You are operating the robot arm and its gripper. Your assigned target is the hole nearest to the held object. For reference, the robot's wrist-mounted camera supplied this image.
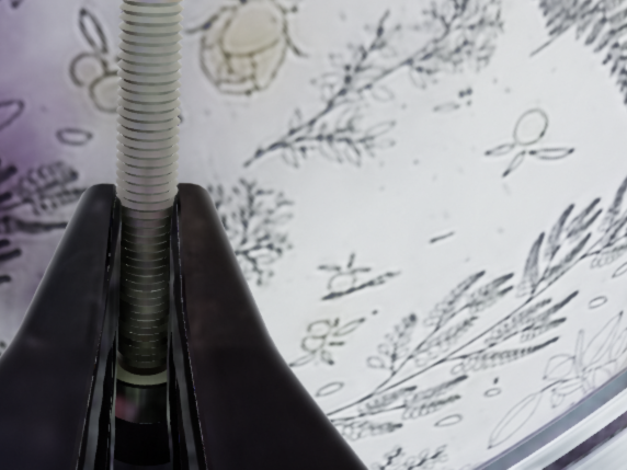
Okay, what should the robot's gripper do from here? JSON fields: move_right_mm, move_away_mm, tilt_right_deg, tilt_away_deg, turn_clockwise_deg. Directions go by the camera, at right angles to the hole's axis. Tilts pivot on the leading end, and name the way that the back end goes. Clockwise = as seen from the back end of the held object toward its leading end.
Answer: {"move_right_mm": 0.1, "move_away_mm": -0.4, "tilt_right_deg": 0, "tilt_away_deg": -1, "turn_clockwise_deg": 0}

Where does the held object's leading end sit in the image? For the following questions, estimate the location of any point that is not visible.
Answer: (144, 399)

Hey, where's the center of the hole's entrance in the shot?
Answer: (145, 431)

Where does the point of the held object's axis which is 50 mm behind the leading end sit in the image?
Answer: (149, 92)

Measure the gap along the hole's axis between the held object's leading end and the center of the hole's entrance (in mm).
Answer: 6.9 mm

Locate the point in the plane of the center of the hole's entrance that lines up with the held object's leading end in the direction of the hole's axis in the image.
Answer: (144, 430)

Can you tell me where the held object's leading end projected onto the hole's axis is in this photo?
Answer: (145, 400)
